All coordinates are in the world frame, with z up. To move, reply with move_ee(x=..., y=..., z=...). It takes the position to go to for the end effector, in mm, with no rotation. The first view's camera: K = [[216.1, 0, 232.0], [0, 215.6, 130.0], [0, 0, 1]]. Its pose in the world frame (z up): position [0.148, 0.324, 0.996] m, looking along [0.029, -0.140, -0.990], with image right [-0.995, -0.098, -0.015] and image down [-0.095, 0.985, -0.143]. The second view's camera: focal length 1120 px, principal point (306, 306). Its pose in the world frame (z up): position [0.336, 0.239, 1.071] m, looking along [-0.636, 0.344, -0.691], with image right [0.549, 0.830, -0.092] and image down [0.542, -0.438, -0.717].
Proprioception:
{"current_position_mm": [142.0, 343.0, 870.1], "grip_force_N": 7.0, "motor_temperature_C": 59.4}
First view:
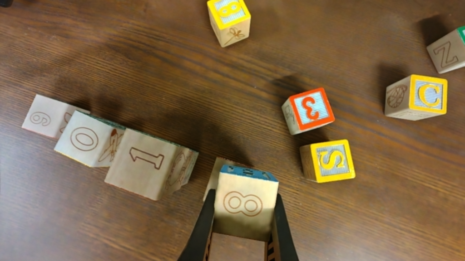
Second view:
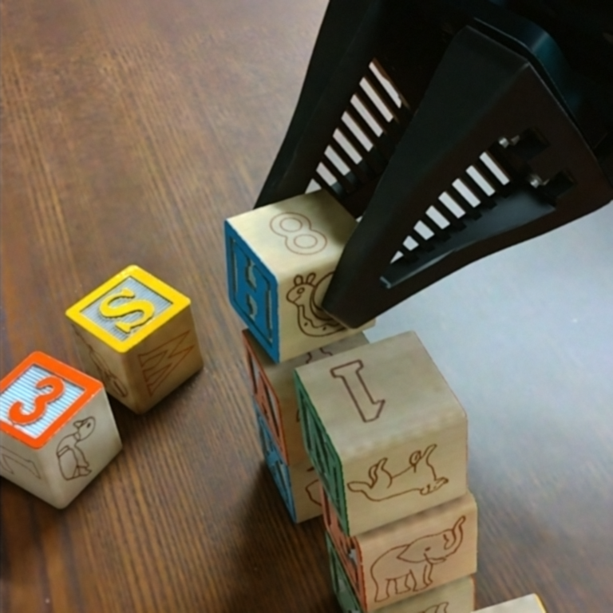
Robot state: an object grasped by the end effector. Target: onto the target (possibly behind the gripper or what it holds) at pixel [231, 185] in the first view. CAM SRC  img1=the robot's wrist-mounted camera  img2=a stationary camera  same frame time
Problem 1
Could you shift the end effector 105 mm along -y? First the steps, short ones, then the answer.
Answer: Now at [142.0, 343.0, 870.1]
Move by [0.0, -105.0, 0.0]
x: 142.0 + 0.0 = 142.0
y: 343.0 - 105.0 = 238.0
z: 870.1 + 0.0 = 870.1
=> move_ee(x=142.0, y=238.0, z=870.1)
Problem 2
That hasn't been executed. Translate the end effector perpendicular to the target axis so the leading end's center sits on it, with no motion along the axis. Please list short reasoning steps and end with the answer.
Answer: Now at [142.0, 343.0, 870.1]
Move by [7.8, -2.7, 0.0]
x: 142.0 + 7.8 = 149.8
y: 343.0 - 2.7 = 340.3
z: 870.1 + 0.0 = 870.1
=> move_ee(x=149.8, y=340.3, z=870.1)
